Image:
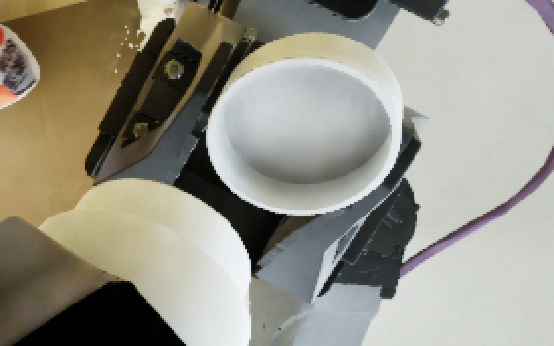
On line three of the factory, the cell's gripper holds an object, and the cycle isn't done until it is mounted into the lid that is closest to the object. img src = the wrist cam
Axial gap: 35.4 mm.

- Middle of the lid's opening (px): (294, 144)
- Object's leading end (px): (156, 253)
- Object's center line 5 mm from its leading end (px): (144, 276)
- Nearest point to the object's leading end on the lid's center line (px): (255, 275)
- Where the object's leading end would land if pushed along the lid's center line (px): (214, 134)

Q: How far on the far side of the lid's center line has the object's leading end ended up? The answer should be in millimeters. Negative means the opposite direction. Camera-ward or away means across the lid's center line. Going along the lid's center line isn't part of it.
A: +3.1

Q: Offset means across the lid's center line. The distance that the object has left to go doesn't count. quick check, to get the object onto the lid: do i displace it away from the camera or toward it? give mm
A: toward the camera, 3.1 mm

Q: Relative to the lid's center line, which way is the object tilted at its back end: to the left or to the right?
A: Left

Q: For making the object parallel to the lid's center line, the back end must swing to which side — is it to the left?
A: No

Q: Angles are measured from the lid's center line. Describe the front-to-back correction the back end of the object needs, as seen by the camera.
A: Leaning toward the camera

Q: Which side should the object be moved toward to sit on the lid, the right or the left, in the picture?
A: right

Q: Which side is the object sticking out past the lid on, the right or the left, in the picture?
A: left
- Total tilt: 4.4°
